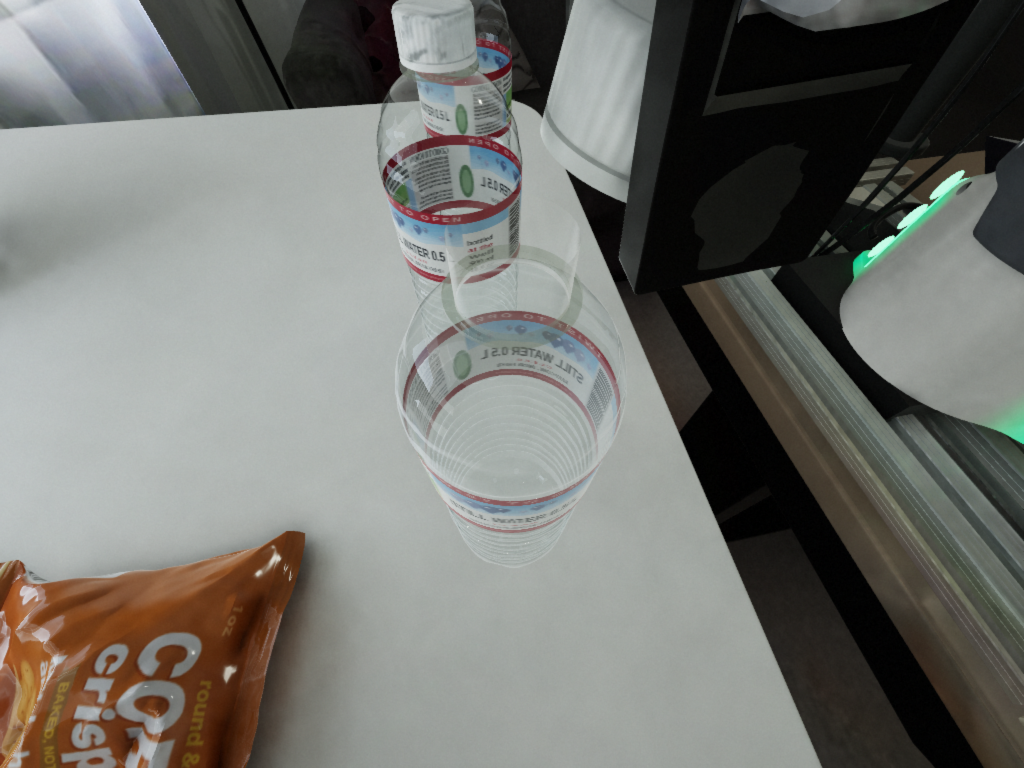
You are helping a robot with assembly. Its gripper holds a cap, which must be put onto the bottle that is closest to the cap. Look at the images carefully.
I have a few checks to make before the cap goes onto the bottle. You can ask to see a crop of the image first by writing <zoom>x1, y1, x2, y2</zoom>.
<zoom>400, 0, 910, 510</zoom>
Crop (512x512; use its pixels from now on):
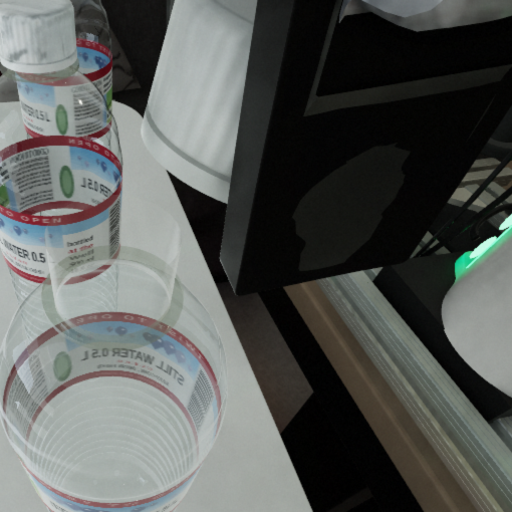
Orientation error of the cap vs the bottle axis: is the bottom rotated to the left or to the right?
Left
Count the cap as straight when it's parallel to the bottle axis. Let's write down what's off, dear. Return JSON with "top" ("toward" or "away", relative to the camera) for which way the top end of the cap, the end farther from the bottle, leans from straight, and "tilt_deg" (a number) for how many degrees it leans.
{"top": "away", "tilt_deg": 4.2}
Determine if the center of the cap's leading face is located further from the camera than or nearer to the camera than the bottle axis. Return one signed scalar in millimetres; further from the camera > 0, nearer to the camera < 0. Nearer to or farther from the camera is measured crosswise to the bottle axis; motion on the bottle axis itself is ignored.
-1.8
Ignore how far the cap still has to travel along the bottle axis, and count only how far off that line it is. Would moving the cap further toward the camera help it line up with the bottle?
No
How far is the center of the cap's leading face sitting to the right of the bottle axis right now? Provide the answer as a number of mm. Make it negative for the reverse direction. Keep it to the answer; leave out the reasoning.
17.8
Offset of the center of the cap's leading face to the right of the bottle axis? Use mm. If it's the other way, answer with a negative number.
17.8
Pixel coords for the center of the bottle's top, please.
[112, 290]
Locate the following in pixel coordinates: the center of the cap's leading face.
[239, 156]
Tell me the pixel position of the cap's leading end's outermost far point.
[234, 116]
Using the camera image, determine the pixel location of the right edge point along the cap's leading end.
[333, 185]
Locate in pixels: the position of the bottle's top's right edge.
[185, 298]
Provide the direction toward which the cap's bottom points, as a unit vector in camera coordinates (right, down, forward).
[-0.21, 0.56, 0.80]
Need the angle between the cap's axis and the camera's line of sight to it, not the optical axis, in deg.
70.5
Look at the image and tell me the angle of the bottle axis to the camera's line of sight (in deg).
46.3
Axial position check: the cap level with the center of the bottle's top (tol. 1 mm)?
No
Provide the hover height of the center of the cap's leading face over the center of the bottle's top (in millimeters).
29.3
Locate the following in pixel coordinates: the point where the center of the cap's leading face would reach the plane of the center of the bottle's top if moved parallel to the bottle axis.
[198, 306]
